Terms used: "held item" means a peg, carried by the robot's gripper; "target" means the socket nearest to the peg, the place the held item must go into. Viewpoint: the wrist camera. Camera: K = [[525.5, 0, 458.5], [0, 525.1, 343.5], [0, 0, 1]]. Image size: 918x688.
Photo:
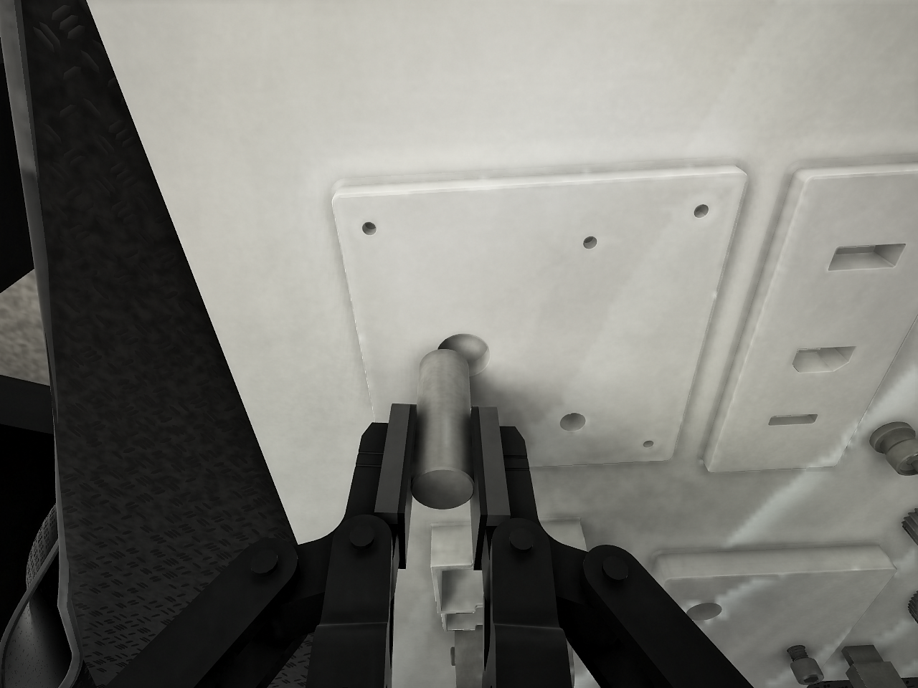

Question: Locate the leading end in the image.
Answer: (443, 368)
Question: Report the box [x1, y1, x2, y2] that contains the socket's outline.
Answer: [436, 334, 489, 377]
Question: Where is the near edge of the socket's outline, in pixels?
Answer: (463, 334)
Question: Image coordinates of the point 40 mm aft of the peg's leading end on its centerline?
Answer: (442, 461)
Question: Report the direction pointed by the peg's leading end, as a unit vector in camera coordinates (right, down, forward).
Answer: [-0.02, -0.58, 0.82]
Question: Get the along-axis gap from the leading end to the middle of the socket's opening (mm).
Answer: 0.9 mm
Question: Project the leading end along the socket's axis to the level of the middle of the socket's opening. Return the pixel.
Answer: (443, 366)
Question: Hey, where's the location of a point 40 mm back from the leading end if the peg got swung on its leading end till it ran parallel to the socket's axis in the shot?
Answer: (443, 461)
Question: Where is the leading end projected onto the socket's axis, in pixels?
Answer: (463, 357)
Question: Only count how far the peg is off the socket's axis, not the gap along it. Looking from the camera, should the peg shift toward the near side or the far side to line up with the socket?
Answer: Near side
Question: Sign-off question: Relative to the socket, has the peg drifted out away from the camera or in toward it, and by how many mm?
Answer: Out away from the camera, 4.0 mm
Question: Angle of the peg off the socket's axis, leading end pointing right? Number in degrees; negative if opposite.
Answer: 0
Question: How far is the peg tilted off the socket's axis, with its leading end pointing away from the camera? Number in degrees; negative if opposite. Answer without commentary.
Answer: 0
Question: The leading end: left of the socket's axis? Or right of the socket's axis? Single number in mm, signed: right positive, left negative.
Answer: -6.3
